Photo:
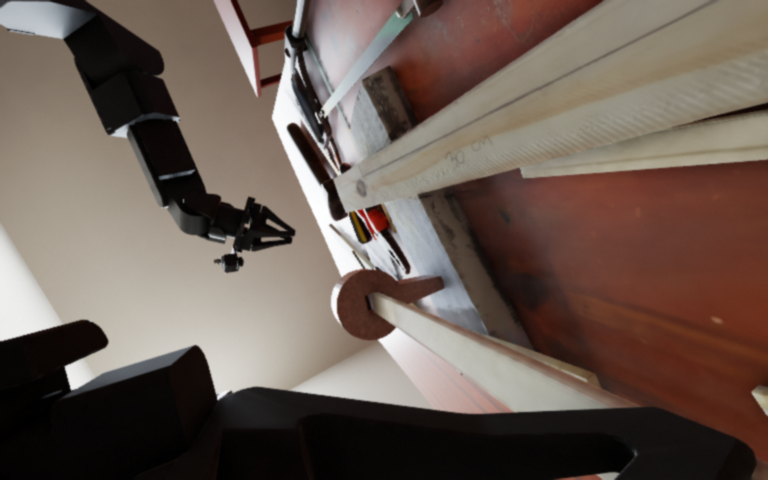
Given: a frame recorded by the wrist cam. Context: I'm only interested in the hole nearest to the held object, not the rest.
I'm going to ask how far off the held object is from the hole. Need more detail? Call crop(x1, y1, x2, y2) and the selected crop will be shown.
crop(320, 260, 420, 360)
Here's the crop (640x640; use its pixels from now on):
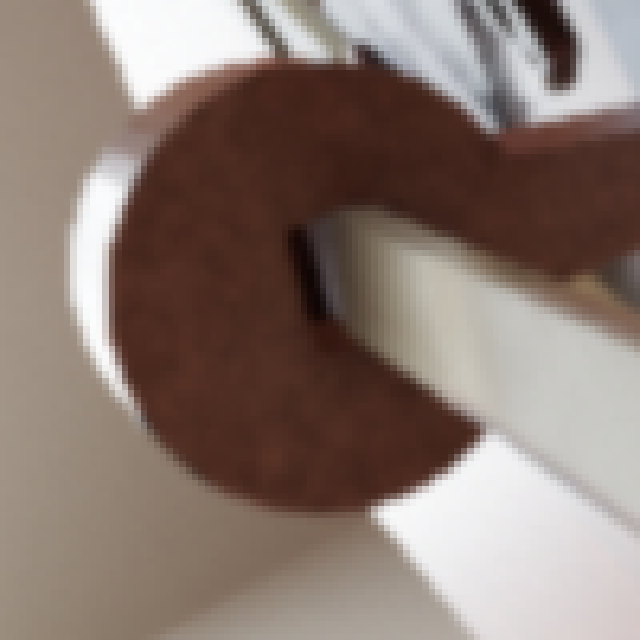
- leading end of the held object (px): (359, 268)
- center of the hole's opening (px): (331, 285)
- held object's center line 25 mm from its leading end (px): (399, 291)
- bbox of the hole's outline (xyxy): [287, 215, 374, 355]
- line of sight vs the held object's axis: 13°
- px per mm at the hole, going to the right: 7.2
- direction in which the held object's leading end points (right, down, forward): [-0.22, 0.06, 0.97]
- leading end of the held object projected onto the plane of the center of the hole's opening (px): (359, 268)
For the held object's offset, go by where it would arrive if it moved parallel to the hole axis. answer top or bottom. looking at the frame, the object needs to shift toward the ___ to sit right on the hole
bottom
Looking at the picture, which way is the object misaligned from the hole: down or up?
Up
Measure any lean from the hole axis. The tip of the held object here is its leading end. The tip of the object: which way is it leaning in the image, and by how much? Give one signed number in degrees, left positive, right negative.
-2°
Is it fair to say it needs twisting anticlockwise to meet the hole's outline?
Yes
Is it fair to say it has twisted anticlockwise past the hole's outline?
No
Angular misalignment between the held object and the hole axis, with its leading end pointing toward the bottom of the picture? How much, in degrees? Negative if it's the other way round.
-1
